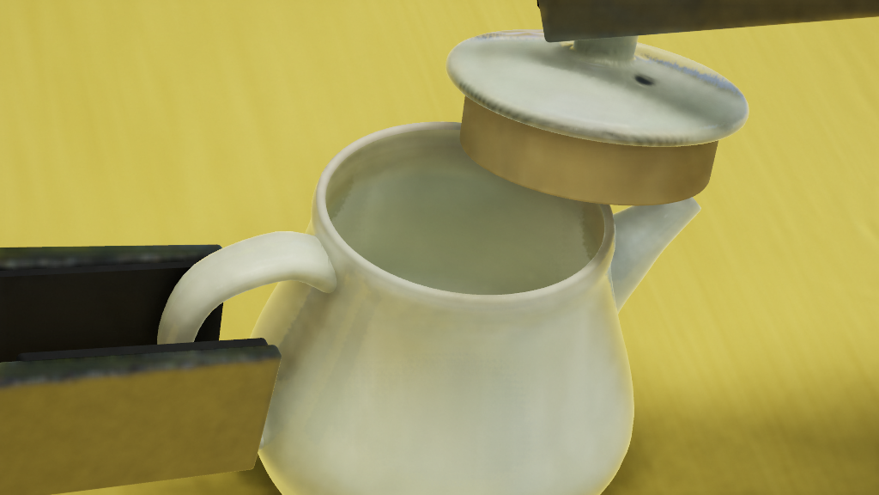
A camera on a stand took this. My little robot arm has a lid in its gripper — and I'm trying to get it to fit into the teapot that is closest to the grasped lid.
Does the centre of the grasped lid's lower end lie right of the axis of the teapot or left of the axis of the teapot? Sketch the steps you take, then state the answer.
Lower end at (584, 158), teapot at (466, 206)
Gap along the axis ≈ 9.0 mm
Pushed straight in, it lands at (577, 193)
Its miss has a component of 108.0 px right
Scale that way ≈ 4.83 px/mm
Offset = 108.0 / 4.83 = 22.4 mm
Answer: Right

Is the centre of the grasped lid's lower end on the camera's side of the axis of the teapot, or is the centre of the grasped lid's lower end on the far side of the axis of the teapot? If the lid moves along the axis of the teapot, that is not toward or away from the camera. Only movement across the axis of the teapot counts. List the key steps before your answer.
Lower end at (584, 158), teapot at (466, 206)
Gap along the axis ≈ 9.0 mm
Pushed straight in, it lands at (577, 193)
Its miss has a component of 31.1 px away from the camera
Scale that way ≈ 2.79 px/mm
Offset = 31.1 / 2.79 = 11.1 mm
Answer: Far side

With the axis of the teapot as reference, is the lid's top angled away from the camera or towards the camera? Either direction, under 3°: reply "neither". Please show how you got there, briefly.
Lower end at (584, 158)
20 mm back along its center line: (600, 67)
If it were straight, that would be at (599, 77)
The difference has a component of 13.4 px away from the camera
At about 2.64 px/mm, that's 13.4 / 2.64 = 5.1 mm
Its top leans asin(5.1 / 20) = 15° that way, so its lower end points towards the camera
Answer: Away
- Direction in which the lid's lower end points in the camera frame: [-0.15, 0.92, 0.37]
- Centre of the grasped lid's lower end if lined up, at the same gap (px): (471, 170)
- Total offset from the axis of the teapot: 25.0 mm
